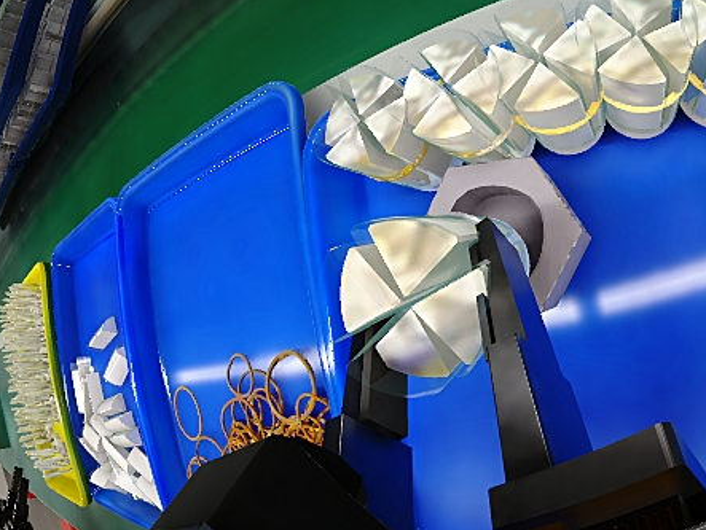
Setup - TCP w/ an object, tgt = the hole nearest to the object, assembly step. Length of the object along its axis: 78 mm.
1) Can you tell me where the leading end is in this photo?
(483, 264)
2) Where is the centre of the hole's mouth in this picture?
(492, 236)
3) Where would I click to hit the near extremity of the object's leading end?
(530, 271)
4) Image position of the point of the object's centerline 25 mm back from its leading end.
(463, 274)
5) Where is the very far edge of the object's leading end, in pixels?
(439, 257)
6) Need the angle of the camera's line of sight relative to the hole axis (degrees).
19
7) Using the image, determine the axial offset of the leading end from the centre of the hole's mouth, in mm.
8.1
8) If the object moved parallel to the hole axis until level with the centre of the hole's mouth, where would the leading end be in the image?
(490, 264)
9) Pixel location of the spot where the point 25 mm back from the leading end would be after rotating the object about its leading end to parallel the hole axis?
(458, 262)
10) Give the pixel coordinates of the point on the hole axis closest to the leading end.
(485, 235)
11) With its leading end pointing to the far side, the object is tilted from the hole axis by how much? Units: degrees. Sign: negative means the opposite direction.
5
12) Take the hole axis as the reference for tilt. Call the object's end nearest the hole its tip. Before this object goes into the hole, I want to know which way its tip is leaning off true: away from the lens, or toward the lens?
Away from the lens
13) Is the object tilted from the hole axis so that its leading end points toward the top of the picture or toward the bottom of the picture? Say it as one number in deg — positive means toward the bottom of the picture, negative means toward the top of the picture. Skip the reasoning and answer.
-9
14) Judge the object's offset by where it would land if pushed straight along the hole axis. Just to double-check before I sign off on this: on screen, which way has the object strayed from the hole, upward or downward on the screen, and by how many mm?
Downward, 11.1 mm
